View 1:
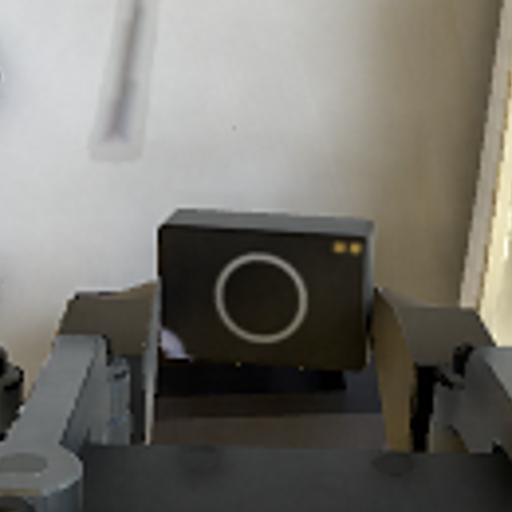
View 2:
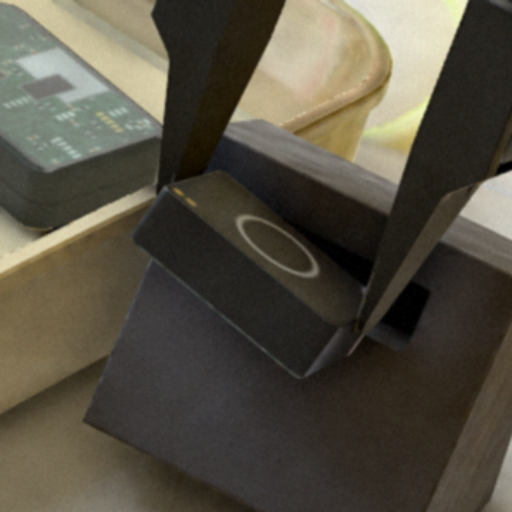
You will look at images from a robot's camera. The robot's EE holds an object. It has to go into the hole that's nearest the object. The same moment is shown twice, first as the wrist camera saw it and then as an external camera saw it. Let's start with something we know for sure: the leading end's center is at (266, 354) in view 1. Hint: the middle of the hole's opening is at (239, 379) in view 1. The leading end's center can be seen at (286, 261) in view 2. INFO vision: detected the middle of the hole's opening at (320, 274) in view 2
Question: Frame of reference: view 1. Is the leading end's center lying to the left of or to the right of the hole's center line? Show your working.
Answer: Leading end at (266, 354), hole at (239, 379)
Gap along the axis ≈ 4.8 mm
Pushed straight in, it lands at (267, 379)
Its miss has a component of 28.0 px right
Scale that way ≈ 5.73 px/mm
Offset = 28.0 / 5.73 = 4.9 mm
Answer: right
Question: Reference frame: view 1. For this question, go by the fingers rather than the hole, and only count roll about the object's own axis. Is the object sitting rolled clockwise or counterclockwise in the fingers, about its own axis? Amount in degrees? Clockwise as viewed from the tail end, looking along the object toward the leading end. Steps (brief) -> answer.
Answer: Across its leading end, its midline runs from (166, 346) to (370, 362)
Square in the fingers, that would run from (162, 354) to (370, 354)
So it's rolled about 13° clockwise
Answer: 13° clockwise
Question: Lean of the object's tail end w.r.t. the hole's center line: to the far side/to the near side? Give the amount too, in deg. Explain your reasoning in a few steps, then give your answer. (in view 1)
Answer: Leading end at (266, 354)
20 mm back along its center line: (267, 243)
If it were straight, that would be at (264, 246)
The difference has a component of 3.3 px to the far side
At about 2.13 px/mm, that's 3.3 / 2.13 = 1.5 mm
Its tail end leans asin(1.5 / 20) = 4° that way, so its leading end points to the near side
Answer: 4° to the far side
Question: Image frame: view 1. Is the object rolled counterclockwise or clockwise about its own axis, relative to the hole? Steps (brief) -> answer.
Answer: Across its leading end, its midline runs from (166, 346) to (370, 362)
Matched to the hole, that would run from (162, 355) to (370, 353)
So it's rolled about 13° clockwise
Answer: clockwise
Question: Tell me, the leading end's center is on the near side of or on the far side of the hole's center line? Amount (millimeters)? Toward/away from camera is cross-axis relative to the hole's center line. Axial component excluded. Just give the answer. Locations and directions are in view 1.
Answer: 0.5 mm to the near side
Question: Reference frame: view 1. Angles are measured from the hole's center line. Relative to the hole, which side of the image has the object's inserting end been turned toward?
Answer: Left
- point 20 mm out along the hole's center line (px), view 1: (236, 272)
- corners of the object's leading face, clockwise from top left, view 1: (174, 335), (373, 351), (366, 374), (158, 357)
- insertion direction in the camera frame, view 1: [0.03, 0.96, 0.27]
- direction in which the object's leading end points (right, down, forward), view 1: [0.00, 0.98, 0.20]
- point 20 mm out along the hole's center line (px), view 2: (282, 286)
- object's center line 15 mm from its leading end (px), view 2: (252, 274)
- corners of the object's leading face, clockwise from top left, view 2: (221, 167), (388, 304), (351, 355), (186, 218)
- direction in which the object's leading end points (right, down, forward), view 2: [0.28, -0.17, 0.94]
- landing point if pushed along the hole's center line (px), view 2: (295, 258)
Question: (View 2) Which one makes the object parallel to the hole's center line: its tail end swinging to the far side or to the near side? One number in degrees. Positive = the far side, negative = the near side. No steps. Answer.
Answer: -4
